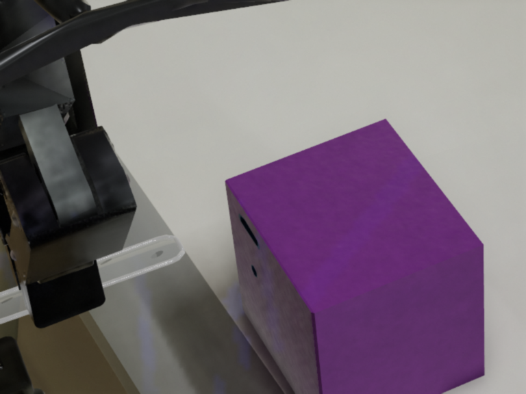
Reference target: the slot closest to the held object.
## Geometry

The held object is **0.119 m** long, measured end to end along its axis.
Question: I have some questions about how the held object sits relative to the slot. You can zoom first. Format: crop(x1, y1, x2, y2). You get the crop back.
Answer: crop(120, 100, 370, 350)
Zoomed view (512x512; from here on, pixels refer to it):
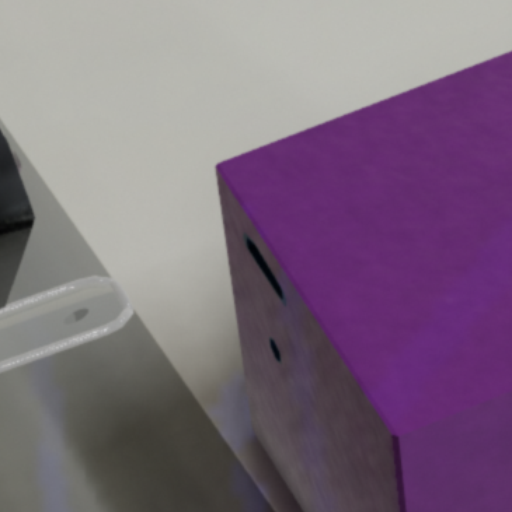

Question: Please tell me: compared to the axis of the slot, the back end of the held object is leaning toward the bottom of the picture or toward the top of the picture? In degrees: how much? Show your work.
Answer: Leading end at [125, 293]
10 mm back along its center line: [58, 317]
If it were straight, that would be at [59, 319]
The difference has a component of 1.3 px toward the top of the picture
At about 7.23 px/mm, that's 1.3 / 7.23 = 0.2 mm
Its back end leans asin(0.2 / 10) = 1° that way, so its leading end points toward the bottom of the picture
=> up, 1°

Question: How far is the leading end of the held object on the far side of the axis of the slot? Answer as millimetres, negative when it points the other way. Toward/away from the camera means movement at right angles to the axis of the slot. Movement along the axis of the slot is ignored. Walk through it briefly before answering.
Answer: Leading end at [125, 293], slot at [264, 266]
Gap along the axis ≈ 19.6 mm
Pushed straight in, it lands at [253, 243]
Its miss has a component of 1.5 px to the far side
Scale that way ≈ 1.62 px/mm
Offset = 1.5 / 1.62 = 0.9 mm
=> 0.9

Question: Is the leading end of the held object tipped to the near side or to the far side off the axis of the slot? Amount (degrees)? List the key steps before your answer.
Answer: If it were straight, the held object would be seen about 79° from end-on
It's seen about 79° from end-on
Its back end leans 79 - 79 = 0°
=> 0°
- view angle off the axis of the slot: 77°
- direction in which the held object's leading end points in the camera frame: [0.91, -0.33, 0.25]
